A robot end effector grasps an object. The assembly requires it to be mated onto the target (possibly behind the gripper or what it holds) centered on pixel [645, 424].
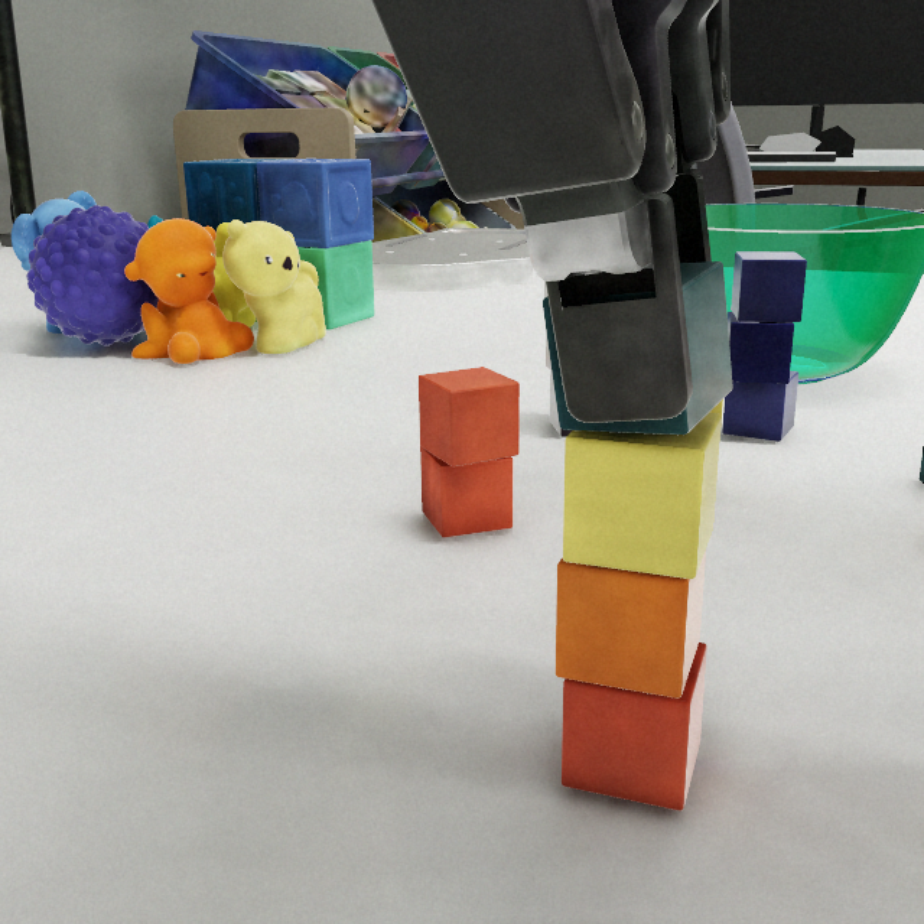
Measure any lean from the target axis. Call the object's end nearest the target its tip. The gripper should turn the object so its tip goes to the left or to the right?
So the tip goes to the left.

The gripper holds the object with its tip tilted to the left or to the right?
The tip is tilted to the right.

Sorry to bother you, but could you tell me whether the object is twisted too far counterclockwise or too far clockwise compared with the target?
Clockwise

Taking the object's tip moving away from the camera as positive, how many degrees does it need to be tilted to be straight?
-3°

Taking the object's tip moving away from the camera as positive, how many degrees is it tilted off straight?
3°

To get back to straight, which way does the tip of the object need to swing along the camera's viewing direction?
Toward the camera
